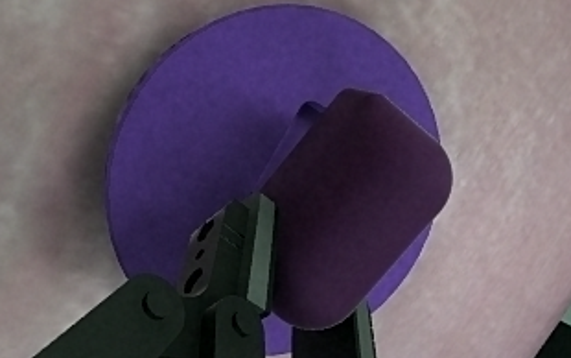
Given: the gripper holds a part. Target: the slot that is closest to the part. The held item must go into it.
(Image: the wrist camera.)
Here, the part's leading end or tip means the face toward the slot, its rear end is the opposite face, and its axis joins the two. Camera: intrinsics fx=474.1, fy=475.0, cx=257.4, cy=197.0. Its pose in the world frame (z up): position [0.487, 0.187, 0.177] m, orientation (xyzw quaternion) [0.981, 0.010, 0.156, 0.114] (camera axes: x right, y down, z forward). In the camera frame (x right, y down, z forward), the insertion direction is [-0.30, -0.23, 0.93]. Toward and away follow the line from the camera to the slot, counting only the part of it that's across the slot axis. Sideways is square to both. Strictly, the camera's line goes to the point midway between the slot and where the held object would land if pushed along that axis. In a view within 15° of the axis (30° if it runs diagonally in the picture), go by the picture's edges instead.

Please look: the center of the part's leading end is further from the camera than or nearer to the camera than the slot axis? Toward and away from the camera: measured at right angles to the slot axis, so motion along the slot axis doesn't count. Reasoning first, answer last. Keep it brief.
Leading end at [310, 192], slot at [292, 194]
Gap along the axis ≈ 25.3 mm
Pushed straight in, it lands at [281, 176]
Its miss has a component of 18.2 px nearer to the camera
Scale that way ≈ 2.54 px/mm
Offset = 18.2 / 2.54 = 7.2 mm
=> Nearer
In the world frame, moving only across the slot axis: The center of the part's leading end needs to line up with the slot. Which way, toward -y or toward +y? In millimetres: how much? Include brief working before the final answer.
Move toward the bottom of the picture ≈ 3.7 mm, along [-0.47, -0.88, 0.00]
Move further from the camera ≈ 7.2 mm, along [0.88, -0.47, 0.00]
y: 3.7 × -0.88 + 7.2 × -0.47 = -6.6 mm
=> -y, 6.6 mm
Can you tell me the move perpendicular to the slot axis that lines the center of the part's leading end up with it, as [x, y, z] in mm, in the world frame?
[4.6, -6.6, 0.0]
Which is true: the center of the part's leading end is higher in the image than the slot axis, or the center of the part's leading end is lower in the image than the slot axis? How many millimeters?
Higher, 3.7 mm
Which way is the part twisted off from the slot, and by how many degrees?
Clockwise, 8°
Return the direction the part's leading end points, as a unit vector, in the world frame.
[0.05, 0.08, -1.00]
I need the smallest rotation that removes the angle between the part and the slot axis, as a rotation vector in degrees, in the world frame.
[-4, 3, 0]
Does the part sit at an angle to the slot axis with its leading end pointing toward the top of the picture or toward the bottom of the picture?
Up
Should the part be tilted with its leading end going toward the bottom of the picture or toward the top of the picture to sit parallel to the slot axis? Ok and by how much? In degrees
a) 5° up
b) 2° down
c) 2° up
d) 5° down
d
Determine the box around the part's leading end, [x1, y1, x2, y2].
[211, 80, 406, 292]
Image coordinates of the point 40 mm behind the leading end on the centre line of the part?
[371, 243]
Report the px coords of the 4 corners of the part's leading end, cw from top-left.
[347, 80], [406, 137], [276, 292], [211, 248]
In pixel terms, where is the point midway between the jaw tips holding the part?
[286, 263]
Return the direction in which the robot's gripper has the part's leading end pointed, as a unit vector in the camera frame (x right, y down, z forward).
[-0.25, -0.30, 0.92]
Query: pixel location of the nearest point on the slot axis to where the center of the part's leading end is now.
[322, 212]
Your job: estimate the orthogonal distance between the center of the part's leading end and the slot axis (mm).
8.1 mm
